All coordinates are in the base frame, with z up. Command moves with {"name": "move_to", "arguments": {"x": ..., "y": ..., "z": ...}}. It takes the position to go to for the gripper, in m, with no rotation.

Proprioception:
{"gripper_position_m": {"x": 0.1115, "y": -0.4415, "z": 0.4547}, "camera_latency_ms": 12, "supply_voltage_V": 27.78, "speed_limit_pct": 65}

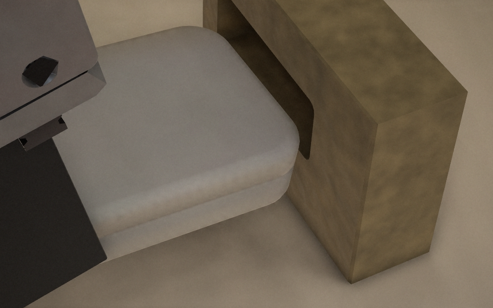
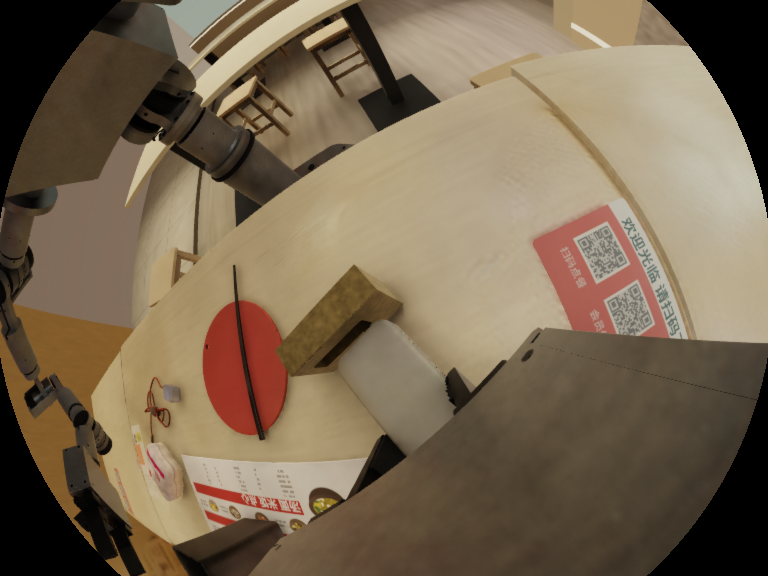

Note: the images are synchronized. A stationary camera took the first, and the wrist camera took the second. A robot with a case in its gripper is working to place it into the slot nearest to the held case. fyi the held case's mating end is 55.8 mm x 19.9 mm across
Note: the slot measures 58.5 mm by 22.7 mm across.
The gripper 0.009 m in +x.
{"name": "move_to", "arguments": {"x": 0.1205, "y": -0.4415, "z": 0.4547}}

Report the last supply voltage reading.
27.78 V
